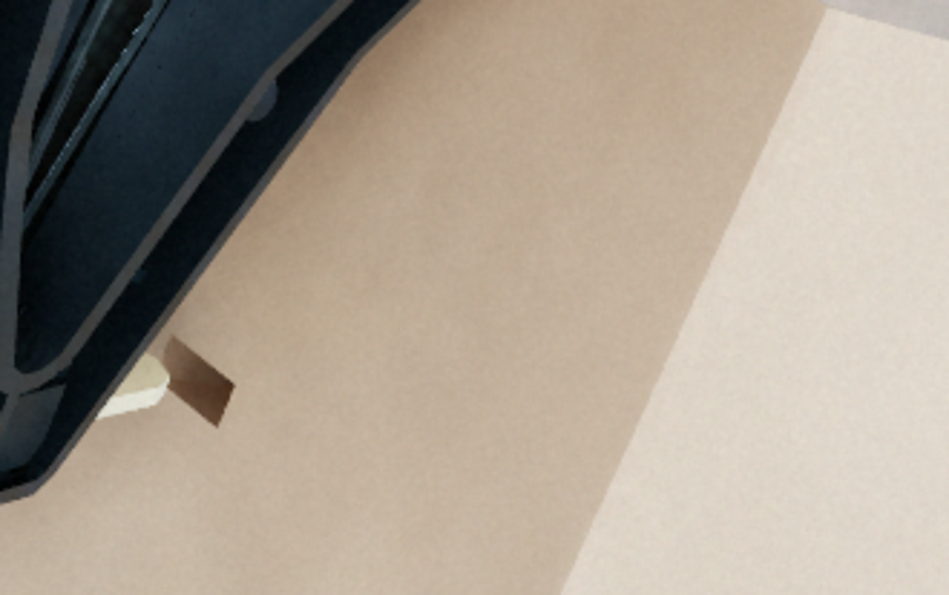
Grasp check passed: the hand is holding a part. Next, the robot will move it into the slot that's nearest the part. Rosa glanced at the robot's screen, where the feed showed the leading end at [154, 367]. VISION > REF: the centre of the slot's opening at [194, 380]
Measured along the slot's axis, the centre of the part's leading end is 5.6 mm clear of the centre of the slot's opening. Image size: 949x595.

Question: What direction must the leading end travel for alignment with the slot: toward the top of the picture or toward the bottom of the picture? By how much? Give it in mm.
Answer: down, 0.5 mm
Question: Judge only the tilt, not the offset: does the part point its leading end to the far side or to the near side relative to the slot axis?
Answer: far side
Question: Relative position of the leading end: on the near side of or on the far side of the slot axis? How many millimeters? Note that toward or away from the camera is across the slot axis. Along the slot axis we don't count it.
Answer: near side, 2.0 mm
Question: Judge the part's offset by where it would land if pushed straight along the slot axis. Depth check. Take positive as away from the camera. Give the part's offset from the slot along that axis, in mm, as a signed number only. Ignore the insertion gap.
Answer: -2.0
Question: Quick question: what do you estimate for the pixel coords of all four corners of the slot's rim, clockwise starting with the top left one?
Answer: [171, 333], [235, 384], [217, 428], [153, 376]
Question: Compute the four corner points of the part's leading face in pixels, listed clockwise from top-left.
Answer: [133, 340], [181, 377], [175, 395], [127, 358]
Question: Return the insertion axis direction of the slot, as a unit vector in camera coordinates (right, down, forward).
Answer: [0.72, 0.14, 0.68]
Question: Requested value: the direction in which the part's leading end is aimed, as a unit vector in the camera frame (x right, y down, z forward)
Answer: [0.67, -0.11, 0.73]
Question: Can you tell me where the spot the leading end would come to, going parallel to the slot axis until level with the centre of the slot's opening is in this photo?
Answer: [214, 375]
